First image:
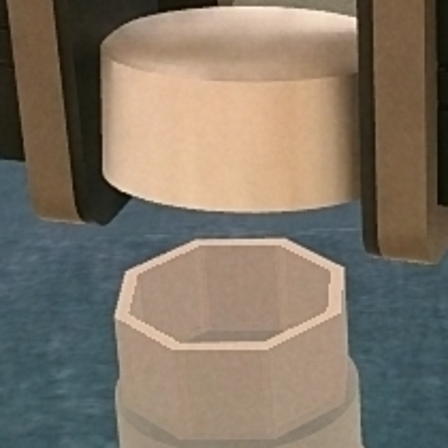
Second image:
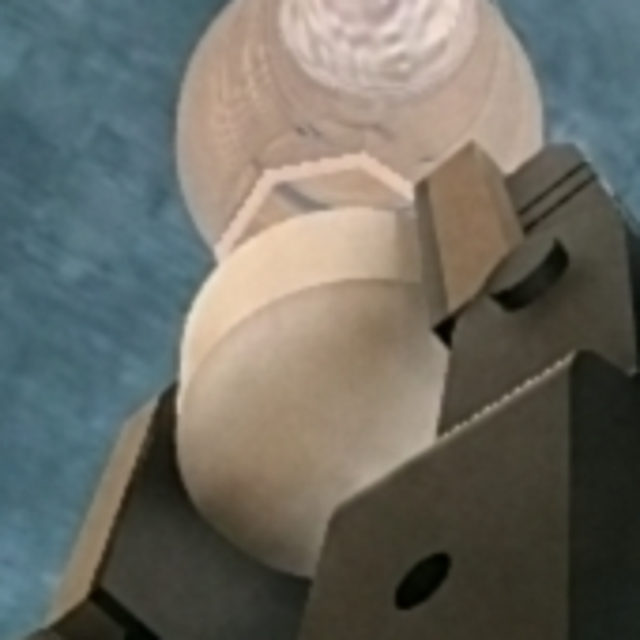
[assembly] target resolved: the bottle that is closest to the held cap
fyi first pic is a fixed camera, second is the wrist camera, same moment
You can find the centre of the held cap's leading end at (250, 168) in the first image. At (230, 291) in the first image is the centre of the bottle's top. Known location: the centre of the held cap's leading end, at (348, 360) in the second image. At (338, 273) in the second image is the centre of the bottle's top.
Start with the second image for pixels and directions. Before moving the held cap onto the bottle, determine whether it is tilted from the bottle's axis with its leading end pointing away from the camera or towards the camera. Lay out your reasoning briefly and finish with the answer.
Leading end at (348, 360)
10 mm back along its center line: (358, 422)
If it were straight, that would be at (343, 407)
The difference has a component of 13.5 px away from the camera
At about 10.74 px/mm, that's 13.5 / 10.74 = 1.3 mm
Its back end leans asin(1.3 / 10) = 7° that way, so its leading end points towards the camera
So: Towards
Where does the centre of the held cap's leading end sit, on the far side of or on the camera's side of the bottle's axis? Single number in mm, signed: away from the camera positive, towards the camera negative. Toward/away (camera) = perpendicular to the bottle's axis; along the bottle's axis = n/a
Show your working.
The second image: leading end at (348, 360), bottle at (338, 273)
The first image: leading end at (250, 168), bottle at (230, 291)
Let g be the gap along the axis, d the offset away from the second image's camera, and s the offset to the right in the second image
s ≈ 2.0 mm
In the second image it looks 7.7 mm out along the axis: 0.33 g + 0.94 d - 0.02 s = 7.7
In the first image it looks 12.5 mm out along the axis: 0.87 g + 0.16 d + 0.46 s = 12.5
Solving: g = 12.6 mm, d = 3.8 mm
So: 3.8
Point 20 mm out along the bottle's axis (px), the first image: (218, 118)
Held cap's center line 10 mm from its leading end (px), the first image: (250, 74)
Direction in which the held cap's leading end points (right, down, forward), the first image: [-0.01, 0.96, 0.29]
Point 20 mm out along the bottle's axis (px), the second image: (326, 350)
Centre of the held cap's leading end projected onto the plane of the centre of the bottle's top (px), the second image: (354, 311)
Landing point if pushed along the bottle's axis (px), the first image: (257, 274)
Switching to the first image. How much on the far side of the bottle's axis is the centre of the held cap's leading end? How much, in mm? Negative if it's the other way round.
3.2
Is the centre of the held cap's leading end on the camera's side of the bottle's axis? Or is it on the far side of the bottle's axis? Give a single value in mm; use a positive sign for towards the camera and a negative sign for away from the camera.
-3.2
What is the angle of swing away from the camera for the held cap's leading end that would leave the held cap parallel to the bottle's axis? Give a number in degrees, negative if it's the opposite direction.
10
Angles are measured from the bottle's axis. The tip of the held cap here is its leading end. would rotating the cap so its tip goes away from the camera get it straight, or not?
yes
